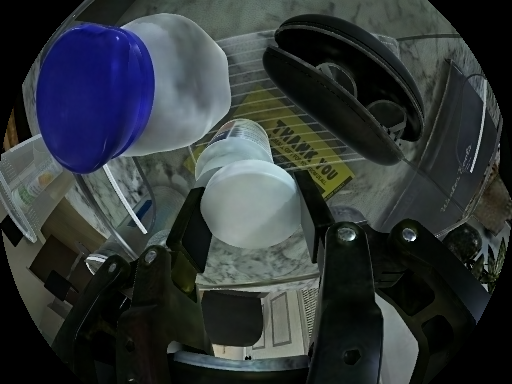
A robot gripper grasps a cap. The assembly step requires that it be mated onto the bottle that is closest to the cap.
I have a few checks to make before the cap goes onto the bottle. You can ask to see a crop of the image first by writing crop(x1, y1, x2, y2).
crop(200, 80, 390, 270)
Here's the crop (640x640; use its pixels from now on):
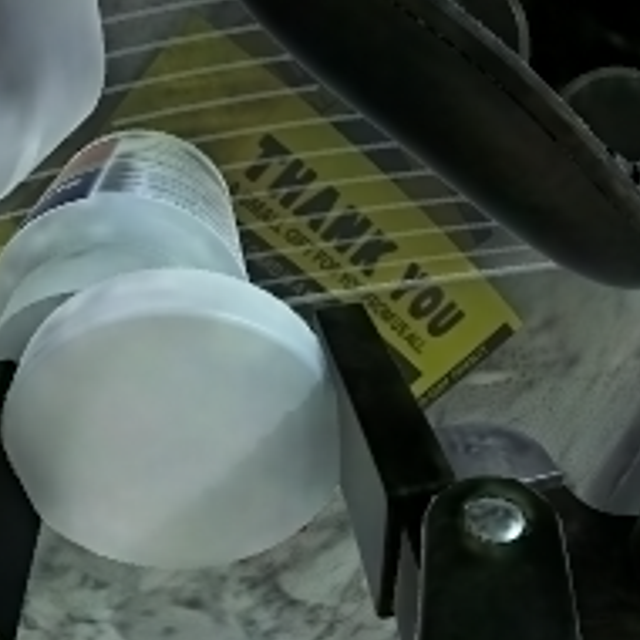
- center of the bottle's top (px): [101, 409]
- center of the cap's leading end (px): [175, 414]
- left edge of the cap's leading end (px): [16, 396]
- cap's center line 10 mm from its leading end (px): [173, 461]
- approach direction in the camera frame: [-0.01, -0.57, 0.82]
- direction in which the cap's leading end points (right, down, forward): [0.01, -0.58, 0.82]
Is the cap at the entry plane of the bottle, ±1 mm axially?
no
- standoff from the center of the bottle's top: 4 mm
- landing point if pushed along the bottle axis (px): [175, 395]
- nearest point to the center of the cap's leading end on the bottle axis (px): [98, 428]
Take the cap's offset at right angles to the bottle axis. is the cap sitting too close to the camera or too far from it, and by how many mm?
too close to the camera, 4 mm
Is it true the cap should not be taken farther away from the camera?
No
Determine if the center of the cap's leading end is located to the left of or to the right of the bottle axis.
right
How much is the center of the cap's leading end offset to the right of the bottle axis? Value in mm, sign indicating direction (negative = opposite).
11
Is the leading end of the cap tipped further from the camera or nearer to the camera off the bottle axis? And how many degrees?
0 deg
